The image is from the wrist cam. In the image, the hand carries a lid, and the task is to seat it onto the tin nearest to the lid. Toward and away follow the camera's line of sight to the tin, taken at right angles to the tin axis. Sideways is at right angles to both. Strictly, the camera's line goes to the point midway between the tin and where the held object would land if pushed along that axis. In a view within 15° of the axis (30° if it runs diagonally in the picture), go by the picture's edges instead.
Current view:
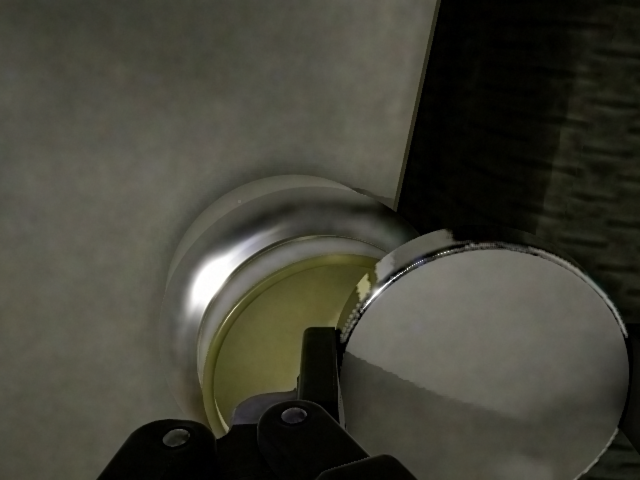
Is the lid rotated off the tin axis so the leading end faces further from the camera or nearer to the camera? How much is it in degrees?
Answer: further, 8 deg
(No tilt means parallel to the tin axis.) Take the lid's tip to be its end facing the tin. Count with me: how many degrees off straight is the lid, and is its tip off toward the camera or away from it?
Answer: 8 degrees, away from the camera.
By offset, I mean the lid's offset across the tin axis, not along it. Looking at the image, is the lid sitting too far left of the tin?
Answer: No
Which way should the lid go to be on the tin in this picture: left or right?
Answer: left
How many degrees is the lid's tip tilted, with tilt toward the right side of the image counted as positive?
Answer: 11°
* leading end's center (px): x=471, y=359
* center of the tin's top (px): x=334, y=379
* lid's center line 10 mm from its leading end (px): x=479, y=379
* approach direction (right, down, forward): [-0.22, -0.28, 0.93]
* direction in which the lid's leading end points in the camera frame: [0.02, -0.27, 0.96]
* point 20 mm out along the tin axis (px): x=356, y=423
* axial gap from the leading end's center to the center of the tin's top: 9.5 mm
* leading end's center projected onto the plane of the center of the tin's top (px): x=454, y=342
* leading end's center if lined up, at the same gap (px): x=344, y=399
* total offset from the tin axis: 30.5 mm
